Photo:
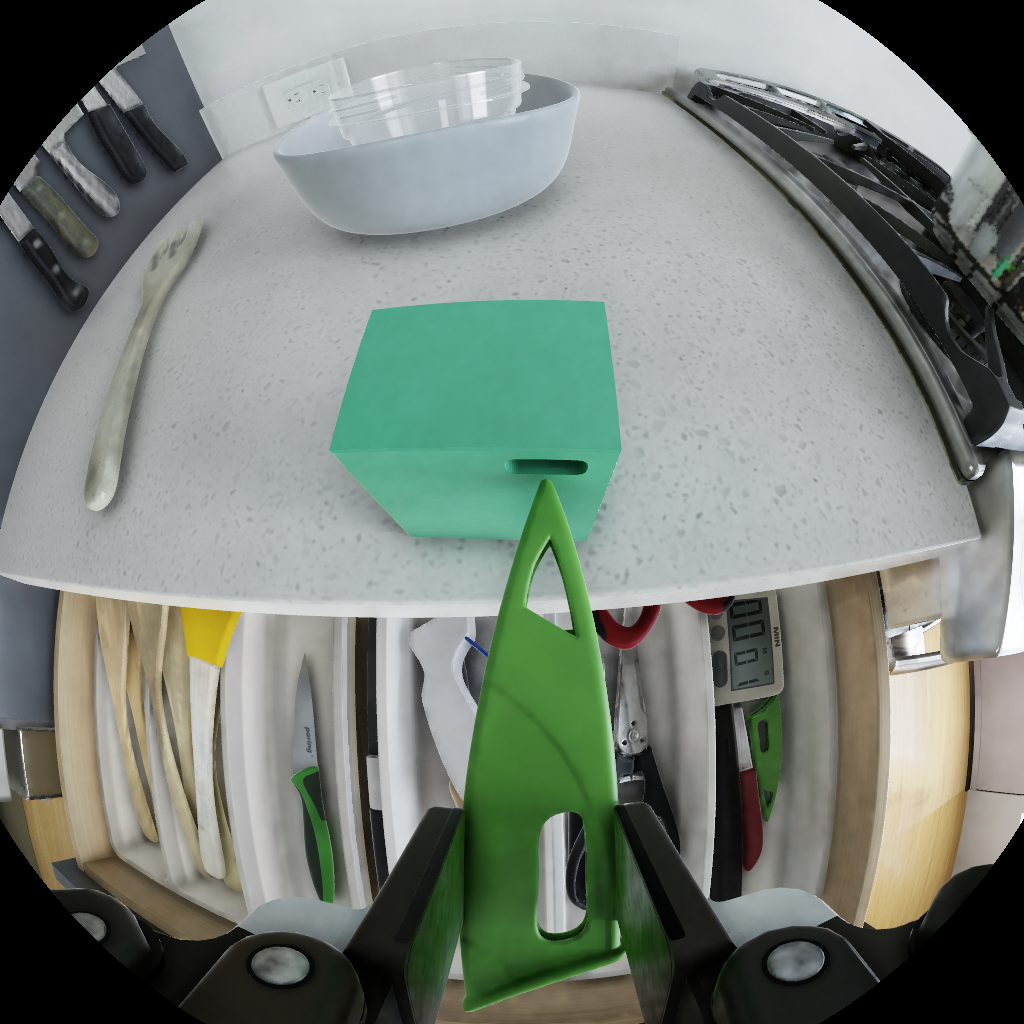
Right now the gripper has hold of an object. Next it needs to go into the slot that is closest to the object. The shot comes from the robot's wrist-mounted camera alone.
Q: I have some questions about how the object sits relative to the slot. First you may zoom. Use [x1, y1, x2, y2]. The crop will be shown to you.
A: [370, 400, 740, 770]
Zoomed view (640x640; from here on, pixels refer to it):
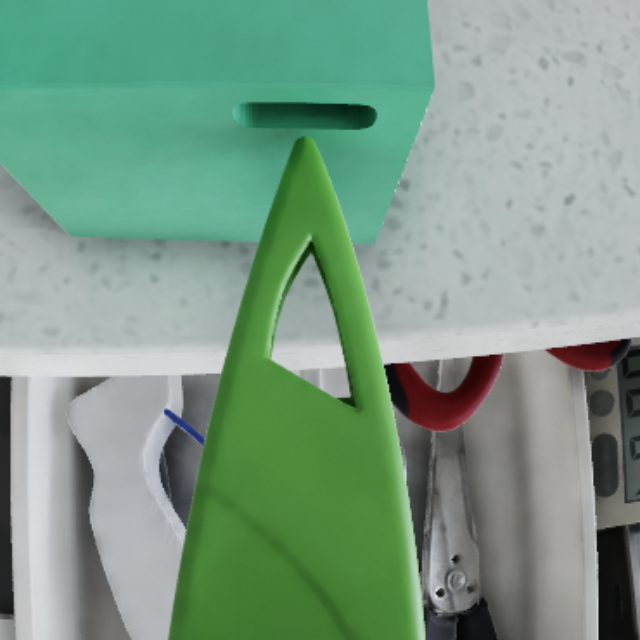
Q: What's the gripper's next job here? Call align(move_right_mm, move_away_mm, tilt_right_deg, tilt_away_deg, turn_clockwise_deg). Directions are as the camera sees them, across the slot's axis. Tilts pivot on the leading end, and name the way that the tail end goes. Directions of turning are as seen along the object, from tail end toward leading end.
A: align(-0.1, -5.0, 0, 6, 0)
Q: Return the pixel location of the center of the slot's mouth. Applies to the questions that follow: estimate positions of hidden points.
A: (305, 116)
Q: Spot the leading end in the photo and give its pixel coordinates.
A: (305, 145)
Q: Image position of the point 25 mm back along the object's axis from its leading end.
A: (299, 361)
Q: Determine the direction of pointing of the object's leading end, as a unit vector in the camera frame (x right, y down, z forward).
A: [0.06, -0.90, 0.44]
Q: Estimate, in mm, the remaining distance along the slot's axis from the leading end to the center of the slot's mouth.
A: 1.3 mm
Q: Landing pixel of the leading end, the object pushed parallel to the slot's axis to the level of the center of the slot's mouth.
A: (305, 135)
